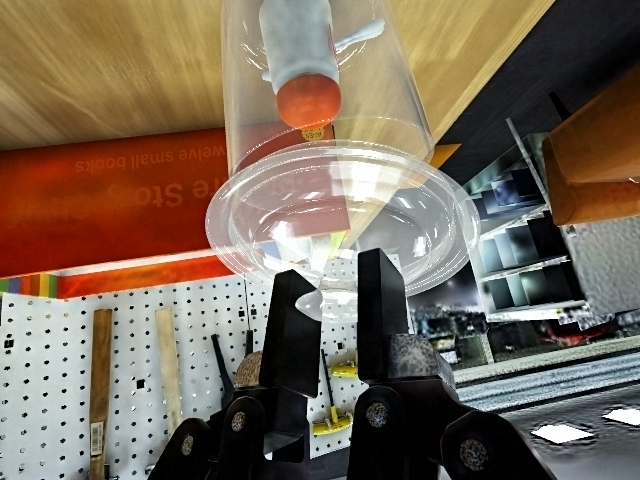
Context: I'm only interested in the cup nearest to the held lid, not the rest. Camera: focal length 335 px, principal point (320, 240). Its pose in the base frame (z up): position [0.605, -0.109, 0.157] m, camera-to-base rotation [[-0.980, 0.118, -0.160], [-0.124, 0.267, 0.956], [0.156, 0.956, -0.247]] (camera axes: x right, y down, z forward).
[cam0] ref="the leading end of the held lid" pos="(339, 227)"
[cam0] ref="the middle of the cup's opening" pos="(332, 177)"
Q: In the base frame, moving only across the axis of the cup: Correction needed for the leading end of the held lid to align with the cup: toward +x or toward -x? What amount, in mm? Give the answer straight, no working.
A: 5 mm -x

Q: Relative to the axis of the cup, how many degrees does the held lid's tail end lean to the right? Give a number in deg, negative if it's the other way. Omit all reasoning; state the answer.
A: -9

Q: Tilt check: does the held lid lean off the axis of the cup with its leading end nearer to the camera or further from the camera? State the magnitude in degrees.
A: 21° further

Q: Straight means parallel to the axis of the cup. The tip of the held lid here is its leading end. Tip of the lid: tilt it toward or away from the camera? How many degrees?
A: Toward, 21°

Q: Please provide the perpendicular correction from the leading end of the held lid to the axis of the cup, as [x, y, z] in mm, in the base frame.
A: [-4.6, 16.7, 0.0]

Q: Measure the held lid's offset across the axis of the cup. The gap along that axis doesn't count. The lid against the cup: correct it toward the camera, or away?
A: away

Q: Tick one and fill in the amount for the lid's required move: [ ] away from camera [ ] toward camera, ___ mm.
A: Away from camera, 17 mm

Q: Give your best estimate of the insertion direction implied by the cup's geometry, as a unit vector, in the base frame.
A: [0.00, 0.00, -1.00]
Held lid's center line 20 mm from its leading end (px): (338, 274)
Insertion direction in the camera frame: [-0.16, -0.96, 0.25]
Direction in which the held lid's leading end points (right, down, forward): [0.05, -0.83, 0.56]
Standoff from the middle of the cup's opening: 28 mm
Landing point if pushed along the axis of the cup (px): (327, 160)
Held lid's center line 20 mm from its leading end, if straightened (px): (349, 279)
